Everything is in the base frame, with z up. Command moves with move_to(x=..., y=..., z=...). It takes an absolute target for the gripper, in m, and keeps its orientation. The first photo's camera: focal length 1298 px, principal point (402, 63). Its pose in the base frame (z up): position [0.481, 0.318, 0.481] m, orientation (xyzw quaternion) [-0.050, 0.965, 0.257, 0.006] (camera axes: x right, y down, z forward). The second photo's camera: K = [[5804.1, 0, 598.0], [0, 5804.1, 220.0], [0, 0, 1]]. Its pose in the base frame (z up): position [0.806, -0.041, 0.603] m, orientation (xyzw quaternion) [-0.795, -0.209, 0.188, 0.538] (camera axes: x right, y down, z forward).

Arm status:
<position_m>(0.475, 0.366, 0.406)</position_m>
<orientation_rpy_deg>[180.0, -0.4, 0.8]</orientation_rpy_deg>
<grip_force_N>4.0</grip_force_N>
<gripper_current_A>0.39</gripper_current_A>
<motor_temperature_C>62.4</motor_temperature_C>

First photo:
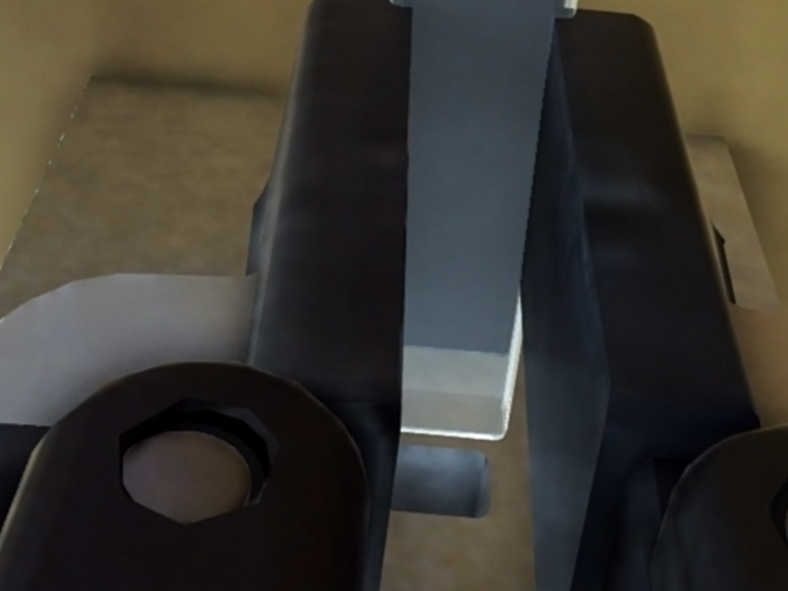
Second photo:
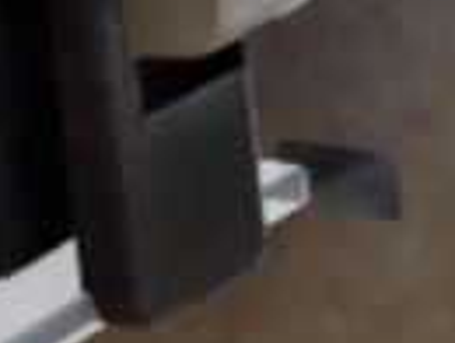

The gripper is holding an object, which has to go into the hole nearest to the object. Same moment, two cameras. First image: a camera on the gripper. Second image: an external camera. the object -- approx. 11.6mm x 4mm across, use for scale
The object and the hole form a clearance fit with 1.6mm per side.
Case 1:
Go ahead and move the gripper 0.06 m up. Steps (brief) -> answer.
Now at (0.475, 0.366, 0.406)
Move by (0.000, 0.000, 0.060)
x: 0.475 + 0.000 = 0.475
y: 0.366 + 0.000 = 0.366
z: 0.406 + 0.060 = 0.466
Answer: move_to(x=0.475, y=0.366, z=0.466)

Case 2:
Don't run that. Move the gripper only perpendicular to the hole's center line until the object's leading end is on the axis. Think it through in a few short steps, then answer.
Now at (0.475, 0.366, 0.406)
Move by (0.001, 0.000, -0.004)
x: 0.475 + 0.001 = 0.476
y: 0.366 + 0.000 = 0.366
z: 0.406 - 0.004 = 0.402
Answer: move_to(x=0.476, y=0.366, z=0.402)
